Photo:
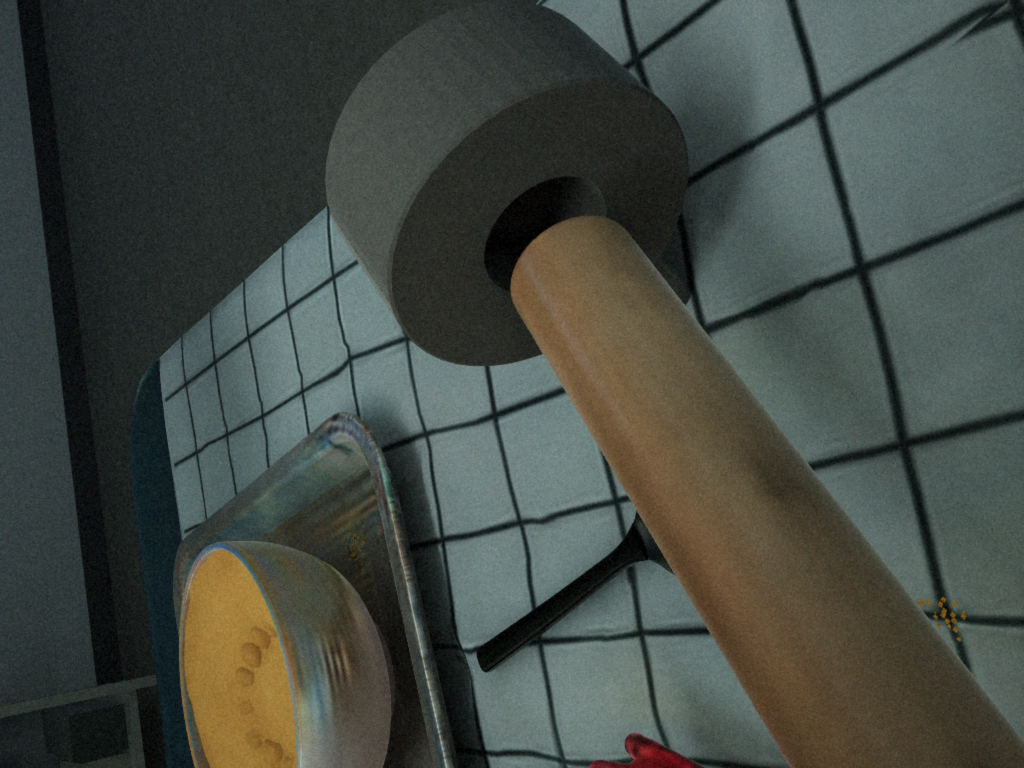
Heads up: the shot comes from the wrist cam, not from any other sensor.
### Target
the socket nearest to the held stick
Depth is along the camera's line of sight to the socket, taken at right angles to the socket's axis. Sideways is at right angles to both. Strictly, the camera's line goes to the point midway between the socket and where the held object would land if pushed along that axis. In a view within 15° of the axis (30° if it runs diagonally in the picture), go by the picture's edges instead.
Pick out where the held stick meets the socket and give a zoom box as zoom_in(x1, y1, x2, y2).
zoom_in(320, 50, 910, 640)
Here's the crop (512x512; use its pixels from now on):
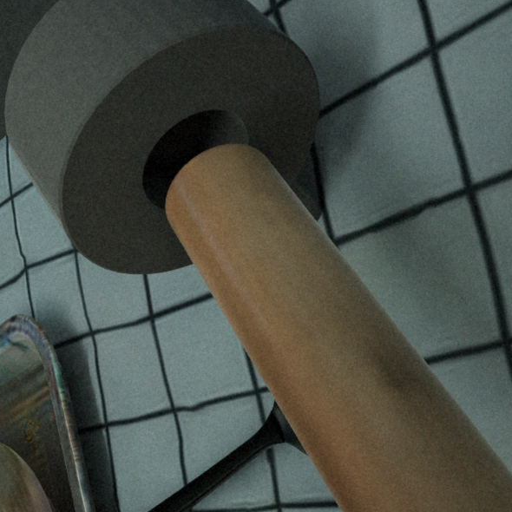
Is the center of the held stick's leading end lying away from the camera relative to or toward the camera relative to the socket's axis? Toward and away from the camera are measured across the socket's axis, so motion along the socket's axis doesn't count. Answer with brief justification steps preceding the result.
Leading end at [217, 190], socket at [196, 162]
Gap along the axis ≈ 14.8 mm
Pushed straight in, it lands at [187, 154]
Its miss has a component of 11.9 px toward the camera
Scale that way ≈ 2.76 px/mm
Offset = 11.9 / 2.76 = 4.3 mm
Answer: toward
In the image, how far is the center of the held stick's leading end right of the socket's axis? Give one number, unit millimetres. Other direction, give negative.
-0.6
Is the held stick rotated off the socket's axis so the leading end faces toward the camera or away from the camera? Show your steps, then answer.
Leading end at [217, 190]
50 mm back along its center line: [318, 337]
If it were straight, that would be at [342, 337]
The difference has a component of 13.2 px toward the camera
At about 2.41 px/mm, that's 13.2 / 2.41 = 5.5 mm
Its rear end leans asin(5.5 / 50) = 6° that way, so its leading end points away from the camera
Answer: away
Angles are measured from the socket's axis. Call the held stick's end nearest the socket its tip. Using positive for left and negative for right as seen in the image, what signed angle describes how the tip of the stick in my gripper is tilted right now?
-4°
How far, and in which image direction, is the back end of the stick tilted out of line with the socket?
4° to the left
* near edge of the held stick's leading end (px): [189, 157]
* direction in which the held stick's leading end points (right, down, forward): [-0.36, -0.65, 0.67]
